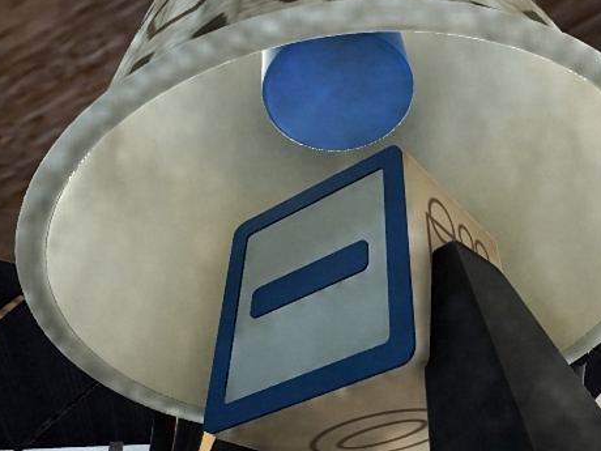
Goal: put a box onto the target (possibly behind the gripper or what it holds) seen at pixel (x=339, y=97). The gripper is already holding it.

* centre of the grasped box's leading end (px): (373, 234)
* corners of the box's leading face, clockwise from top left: (231, 225), (399, 139), (500, 241), (354, 301)
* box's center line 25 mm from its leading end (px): (389, 395)
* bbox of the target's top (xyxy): [261, 31, 414, 153]
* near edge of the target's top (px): (329, 31)
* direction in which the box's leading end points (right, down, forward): [-0.09, -0.75, 0.66]
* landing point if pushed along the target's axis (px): (352, 97)
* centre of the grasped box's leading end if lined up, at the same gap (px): (357, 235)
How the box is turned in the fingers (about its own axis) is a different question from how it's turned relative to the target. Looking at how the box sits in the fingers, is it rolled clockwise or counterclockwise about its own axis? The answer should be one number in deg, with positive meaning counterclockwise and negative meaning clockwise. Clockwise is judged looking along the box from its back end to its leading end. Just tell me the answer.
-10
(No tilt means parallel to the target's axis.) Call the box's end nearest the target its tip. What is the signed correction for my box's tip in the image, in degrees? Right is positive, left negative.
-2°
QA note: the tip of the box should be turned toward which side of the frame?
Left
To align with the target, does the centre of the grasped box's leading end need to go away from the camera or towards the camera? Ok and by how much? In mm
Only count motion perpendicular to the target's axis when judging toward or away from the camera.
towards, 0.3 mm
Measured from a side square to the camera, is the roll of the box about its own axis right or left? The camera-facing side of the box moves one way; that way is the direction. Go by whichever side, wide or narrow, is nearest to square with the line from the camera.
left
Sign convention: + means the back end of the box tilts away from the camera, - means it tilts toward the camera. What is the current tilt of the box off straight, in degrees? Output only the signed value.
+5
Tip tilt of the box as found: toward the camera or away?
As found, the tip is tilted 5° toward the camera.
